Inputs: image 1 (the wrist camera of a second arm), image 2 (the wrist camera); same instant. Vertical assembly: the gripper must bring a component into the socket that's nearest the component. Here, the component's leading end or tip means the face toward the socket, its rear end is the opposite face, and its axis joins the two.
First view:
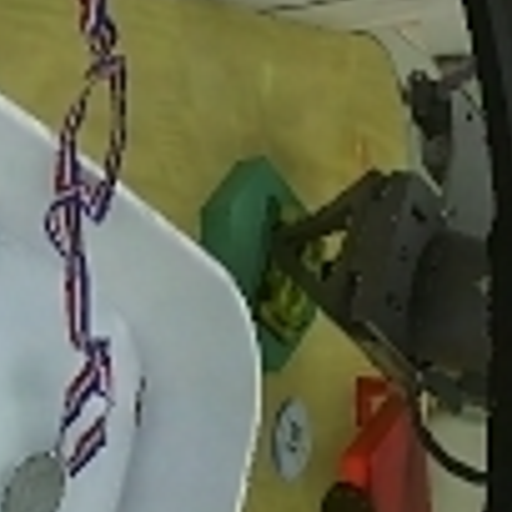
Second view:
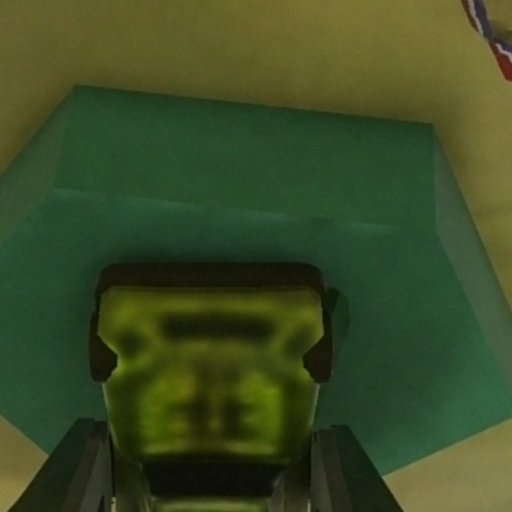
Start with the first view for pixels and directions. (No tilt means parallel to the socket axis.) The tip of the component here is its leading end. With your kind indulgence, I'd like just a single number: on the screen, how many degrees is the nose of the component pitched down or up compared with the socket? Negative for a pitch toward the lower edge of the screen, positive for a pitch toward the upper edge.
+5°
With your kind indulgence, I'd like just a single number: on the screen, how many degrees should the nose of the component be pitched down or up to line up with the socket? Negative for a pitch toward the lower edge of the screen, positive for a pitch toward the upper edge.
-5°
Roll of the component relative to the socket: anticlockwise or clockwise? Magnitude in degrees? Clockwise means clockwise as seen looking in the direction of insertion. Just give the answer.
Anticlockwise, 6°
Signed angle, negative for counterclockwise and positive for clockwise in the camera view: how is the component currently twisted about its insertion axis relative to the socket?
-6°
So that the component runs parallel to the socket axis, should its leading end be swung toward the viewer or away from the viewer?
Toward
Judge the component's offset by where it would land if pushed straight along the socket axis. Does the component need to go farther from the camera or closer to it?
Farther from the camera, by 3 mm.
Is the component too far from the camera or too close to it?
Too close to the camera, by 3 mm.
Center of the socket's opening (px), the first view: (275, 263)
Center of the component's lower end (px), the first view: (281, 275)
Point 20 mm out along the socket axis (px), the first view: (306, 260)
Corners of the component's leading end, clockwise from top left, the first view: (275, 202), (310, 235), (284, 347), (249, 317)
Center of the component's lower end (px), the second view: (211, 384)
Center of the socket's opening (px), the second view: (214, 380)
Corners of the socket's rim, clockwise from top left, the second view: (104, 260), (361, 290), (297, 472), (104, 449)
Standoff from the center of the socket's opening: 4 mm
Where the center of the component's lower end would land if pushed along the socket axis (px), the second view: (213, 360)
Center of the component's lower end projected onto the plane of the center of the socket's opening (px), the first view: (274, 276)
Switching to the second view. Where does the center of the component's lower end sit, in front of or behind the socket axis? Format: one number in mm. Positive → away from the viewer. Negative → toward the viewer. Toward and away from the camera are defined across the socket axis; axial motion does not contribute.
-6
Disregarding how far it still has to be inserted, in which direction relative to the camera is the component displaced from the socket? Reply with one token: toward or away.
toward
